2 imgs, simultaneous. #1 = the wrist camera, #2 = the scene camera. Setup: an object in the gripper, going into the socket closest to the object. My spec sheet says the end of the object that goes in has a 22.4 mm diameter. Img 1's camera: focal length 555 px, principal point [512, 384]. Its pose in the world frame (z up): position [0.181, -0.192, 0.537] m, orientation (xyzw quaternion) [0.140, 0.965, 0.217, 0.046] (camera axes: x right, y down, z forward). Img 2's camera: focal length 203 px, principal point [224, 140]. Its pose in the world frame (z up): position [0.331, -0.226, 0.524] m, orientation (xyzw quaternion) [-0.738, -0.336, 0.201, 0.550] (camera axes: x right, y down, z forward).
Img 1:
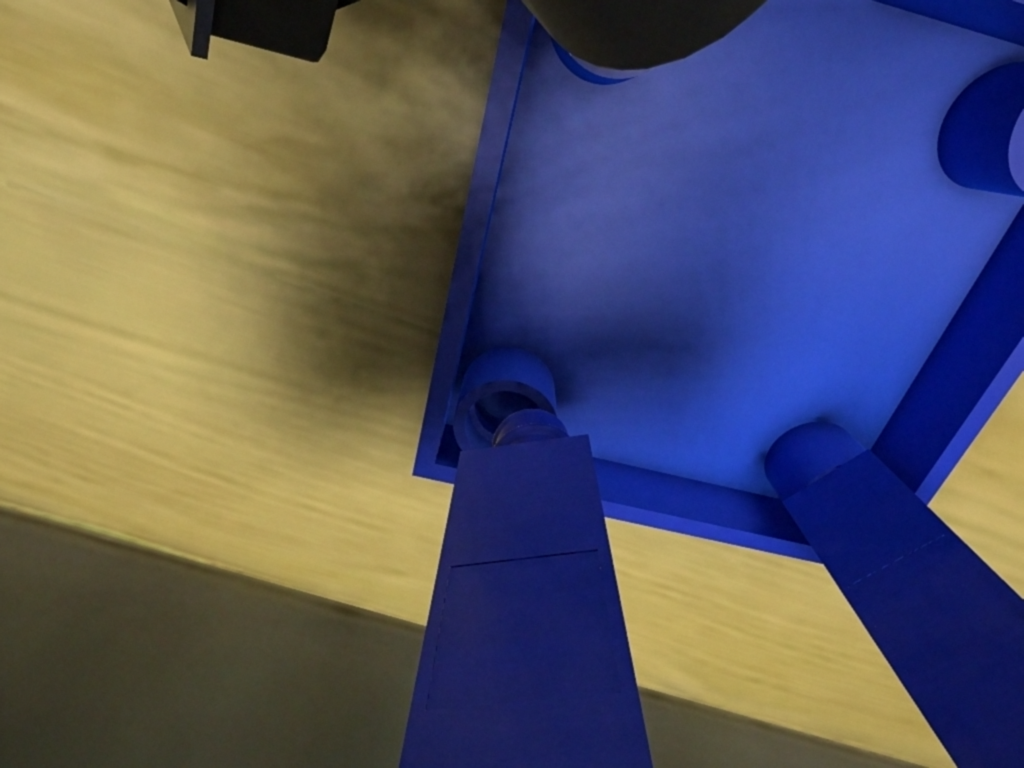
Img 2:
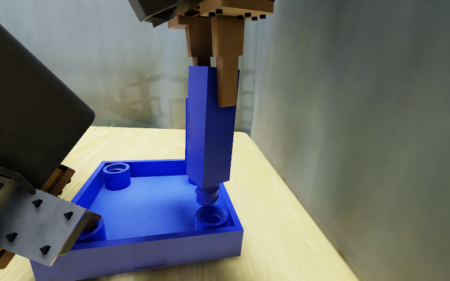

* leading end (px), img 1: [532, 439]
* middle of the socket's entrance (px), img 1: [505, 427]
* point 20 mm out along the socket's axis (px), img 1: [502, 465]
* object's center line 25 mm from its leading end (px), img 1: [533, 494]
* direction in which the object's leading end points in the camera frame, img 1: [0.02, -0.44, 0.90]
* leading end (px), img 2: [206, 200]
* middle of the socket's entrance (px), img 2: [211, 214]
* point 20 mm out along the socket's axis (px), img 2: [213, 196]
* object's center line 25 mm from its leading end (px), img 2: [207, 177]
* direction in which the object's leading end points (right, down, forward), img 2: [-0.08, 0.95, 0.31]
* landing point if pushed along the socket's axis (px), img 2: [205, 210]
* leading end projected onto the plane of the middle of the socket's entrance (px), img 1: [531, 418]

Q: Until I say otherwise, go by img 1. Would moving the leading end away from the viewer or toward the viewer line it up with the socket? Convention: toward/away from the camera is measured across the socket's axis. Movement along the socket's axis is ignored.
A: away

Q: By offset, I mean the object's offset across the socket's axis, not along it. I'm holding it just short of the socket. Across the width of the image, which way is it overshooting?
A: To the right.
